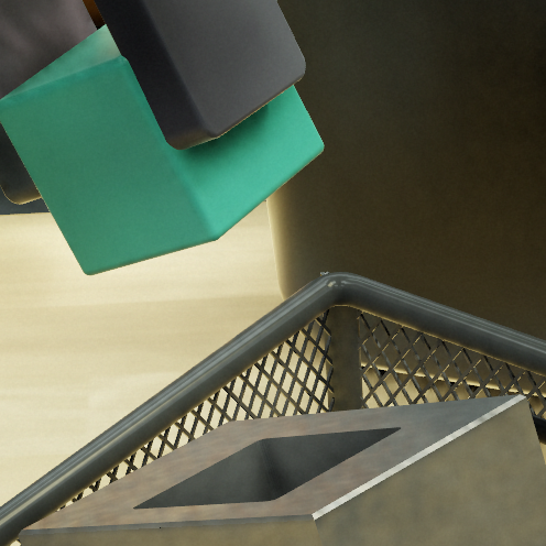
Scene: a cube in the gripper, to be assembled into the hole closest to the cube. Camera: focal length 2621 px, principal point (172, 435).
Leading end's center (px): (206, 214)
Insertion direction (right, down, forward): [0.29, 0.94, 0.20]
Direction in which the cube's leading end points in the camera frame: [0.47, 0.84, 0.27]
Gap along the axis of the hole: 35.7 mm
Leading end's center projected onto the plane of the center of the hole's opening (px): (286, 475)
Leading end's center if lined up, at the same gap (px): (188, 213)
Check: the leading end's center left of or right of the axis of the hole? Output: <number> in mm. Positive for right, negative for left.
2.2
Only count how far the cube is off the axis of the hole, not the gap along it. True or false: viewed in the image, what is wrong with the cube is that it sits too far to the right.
True
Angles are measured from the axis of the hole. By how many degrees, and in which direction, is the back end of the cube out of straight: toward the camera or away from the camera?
5°, toward the camera
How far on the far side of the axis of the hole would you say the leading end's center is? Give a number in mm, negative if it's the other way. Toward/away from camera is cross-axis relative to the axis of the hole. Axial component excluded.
-7.3
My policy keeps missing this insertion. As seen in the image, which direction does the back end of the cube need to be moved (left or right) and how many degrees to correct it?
Right, 11 degrees
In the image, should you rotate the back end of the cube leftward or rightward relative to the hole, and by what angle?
Rightward, 11°
